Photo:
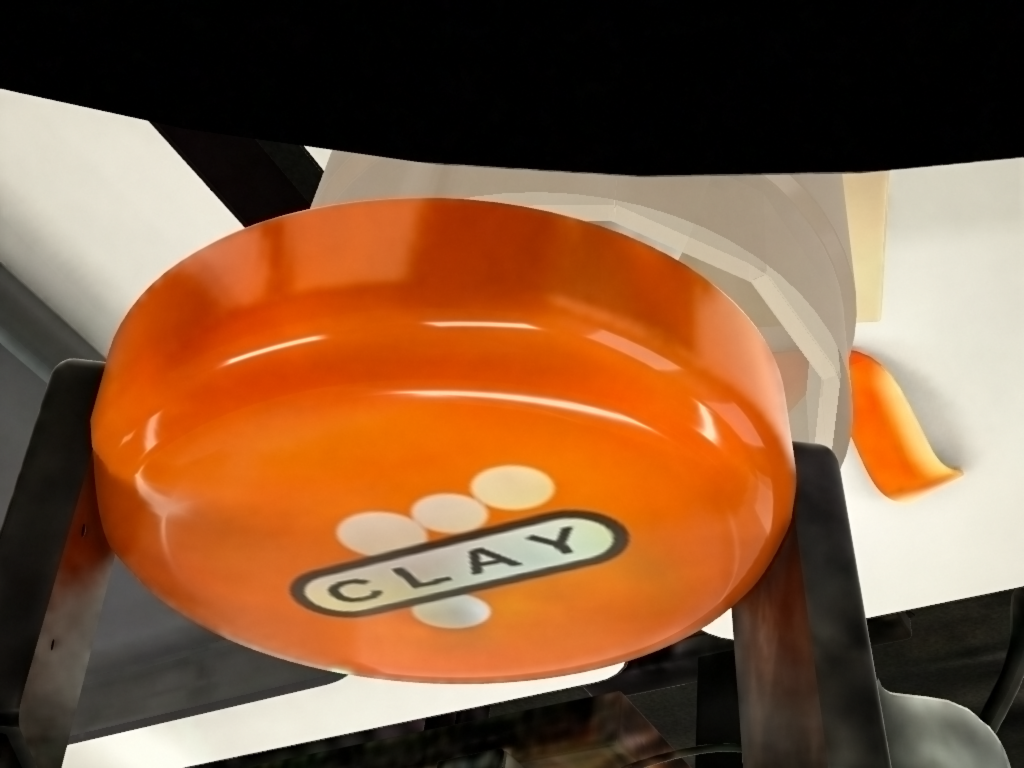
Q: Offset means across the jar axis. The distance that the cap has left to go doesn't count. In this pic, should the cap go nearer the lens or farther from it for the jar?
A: Farther

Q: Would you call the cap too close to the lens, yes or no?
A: Yes

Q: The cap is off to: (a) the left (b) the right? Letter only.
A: a

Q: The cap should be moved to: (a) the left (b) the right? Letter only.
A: b

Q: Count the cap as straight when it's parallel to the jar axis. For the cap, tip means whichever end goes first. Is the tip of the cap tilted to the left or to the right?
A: The tip is tilted to the left.

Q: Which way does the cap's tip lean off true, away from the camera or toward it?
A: Toward

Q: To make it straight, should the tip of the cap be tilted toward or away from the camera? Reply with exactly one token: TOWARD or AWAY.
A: AWAY
